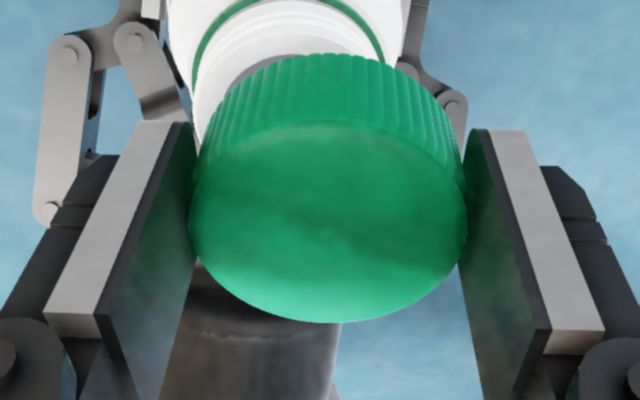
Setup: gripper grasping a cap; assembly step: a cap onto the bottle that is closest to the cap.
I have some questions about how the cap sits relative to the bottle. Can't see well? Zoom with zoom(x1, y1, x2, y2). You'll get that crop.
zoom(80, 0, 470, 390)
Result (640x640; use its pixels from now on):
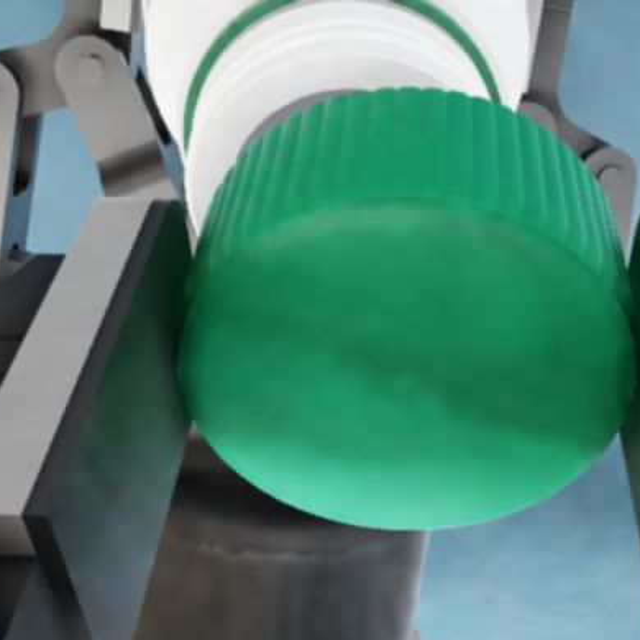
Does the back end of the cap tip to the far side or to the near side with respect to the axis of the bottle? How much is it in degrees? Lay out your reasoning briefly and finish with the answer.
Leading end at (409, 275)
10 mm back along its center line: (407, 340)
If it were straight, that would be at (418, 335)
The difference has a component of 4.2 px to the far side
At about 8.45 px/mm, that's 4.2 / 8.45 = 0.5 mm
Its back end leans asin(0.5 / 10) = 3° that way, so its leading end points to the near side
Final answer: far side, 3 degrees
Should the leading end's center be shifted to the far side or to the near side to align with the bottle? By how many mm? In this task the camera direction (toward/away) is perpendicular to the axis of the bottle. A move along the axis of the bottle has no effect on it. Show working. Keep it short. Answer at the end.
Leading end at (409, 275), bottle at (349, 204)
Gap along the axis ≈ 10.1 mm
Pushed straight on, it lands at (401, 223)
Its miss has a component of 25.0 px to the far side
Scale that way ≈ 7.99 px/mm
Offset = 25.0 / 7.99 = 3.1 mm
Final answer: near side, 3.1 mm
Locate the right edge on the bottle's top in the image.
(509, 187)
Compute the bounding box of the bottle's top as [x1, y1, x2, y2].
[186, 49, 507, 331]
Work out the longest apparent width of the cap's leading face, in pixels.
418 px
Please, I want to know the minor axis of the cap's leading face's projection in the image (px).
335 px
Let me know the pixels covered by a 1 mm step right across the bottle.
9.3
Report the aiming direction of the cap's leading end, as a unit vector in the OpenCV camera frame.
[0.03, -0.65, 0.76]
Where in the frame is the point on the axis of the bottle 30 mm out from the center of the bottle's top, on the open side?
(361, 386)
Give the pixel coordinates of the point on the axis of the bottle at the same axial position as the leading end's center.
(352, 255)
